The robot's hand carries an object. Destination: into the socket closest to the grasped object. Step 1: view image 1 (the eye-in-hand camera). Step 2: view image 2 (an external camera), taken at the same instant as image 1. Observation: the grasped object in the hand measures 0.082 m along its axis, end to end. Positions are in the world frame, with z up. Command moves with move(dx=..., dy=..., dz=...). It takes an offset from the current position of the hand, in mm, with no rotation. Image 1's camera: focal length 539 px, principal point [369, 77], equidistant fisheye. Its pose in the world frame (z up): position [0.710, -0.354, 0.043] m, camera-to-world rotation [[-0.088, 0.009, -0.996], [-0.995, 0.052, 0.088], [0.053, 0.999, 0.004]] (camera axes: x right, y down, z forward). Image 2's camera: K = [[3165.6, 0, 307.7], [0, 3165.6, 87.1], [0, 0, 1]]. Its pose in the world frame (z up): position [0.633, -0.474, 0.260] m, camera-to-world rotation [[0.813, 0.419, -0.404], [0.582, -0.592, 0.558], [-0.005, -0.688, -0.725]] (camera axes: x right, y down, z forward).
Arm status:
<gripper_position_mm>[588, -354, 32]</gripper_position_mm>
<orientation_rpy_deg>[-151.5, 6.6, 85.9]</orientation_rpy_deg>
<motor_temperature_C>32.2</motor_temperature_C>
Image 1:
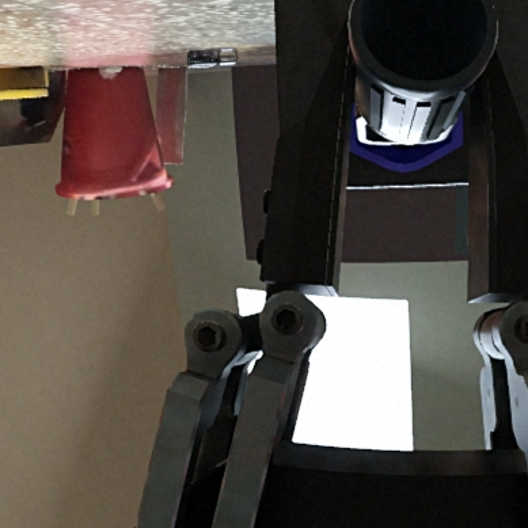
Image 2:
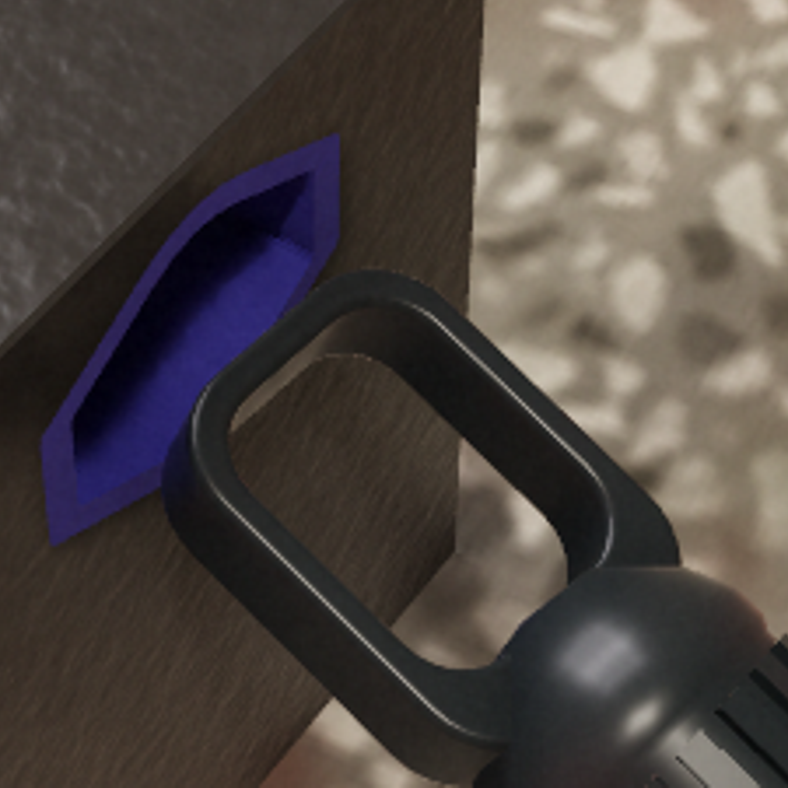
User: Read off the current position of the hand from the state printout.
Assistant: [588, -354, 32]
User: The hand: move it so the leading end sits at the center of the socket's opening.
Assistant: move(dx=-5, dy=-1, dz=0)
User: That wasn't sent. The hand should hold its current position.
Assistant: move(dx=0, dy=0, dz=0)
